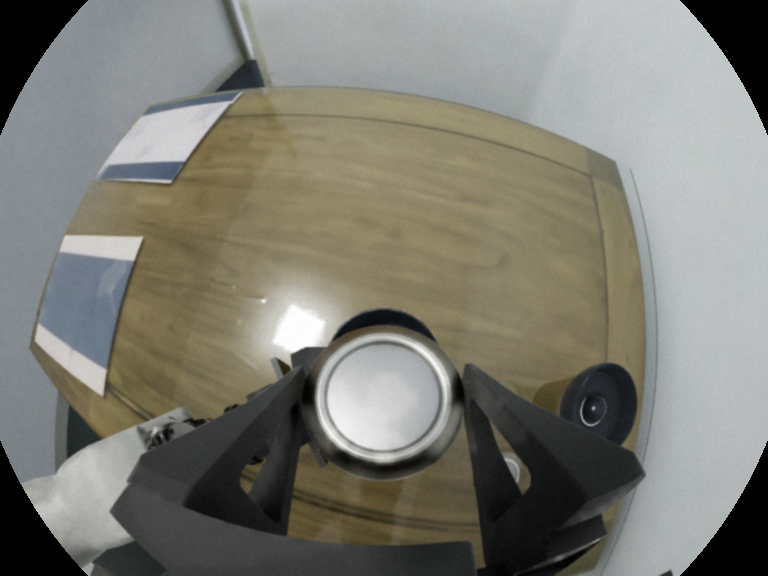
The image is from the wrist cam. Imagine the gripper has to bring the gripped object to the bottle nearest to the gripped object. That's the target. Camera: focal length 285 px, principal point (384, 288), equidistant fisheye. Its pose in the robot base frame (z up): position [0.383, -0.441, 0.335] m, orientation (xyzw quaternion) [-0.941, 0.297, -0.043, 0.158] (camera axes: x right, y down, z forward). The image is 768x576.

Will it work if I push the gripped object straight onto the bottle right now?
No. Swing the gripped object's tail end 17° down in the image, pivoting on its leading end. Move the gripped object 16.3 mm up in the image. Then guide it straight on.
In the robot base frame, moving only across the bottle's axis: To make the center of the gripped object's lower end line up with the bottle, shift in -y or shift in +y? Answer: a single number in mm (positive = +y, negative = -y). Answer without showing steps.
13.6
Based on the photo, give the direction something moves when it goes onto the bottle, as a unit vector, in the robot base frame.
[0.00, 0.00, -1.00]
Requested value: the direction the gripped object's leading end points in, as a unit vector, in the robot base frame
[-0.17, -0.23, -0.96]
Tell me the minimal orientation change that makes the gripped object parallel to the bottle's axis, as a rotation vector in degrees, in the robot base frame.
[13, -10, 0]
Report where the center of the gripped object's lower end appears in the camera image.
(383, 401)
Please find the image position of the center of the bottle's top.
(383, 365)
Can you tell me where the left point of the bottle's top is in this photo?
(323, 364)
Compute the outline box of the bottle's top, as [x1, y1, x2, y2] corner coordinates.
[324, 307, 442, 424]
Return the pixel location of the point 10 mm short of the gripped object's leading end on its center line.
(383, 396)
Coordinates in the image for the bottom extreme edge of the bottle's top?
(383, 425)
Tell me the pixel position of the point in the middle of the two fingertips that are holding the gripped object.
(383, 379)
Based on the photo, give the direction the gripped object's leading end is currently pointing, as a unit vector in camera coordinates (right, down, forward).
[0.00, 0.58, 0.82]
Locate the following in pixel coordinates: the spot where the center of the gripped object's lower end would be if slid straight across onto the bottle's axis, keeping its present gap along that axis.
(382, 361)
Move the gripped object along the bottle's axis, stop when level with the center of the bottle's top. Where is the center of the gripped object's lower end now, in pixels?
(384, 398)
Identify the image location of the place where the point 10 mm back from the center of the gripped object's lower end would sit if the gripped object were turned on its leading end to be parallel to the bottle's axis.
(382, 403)
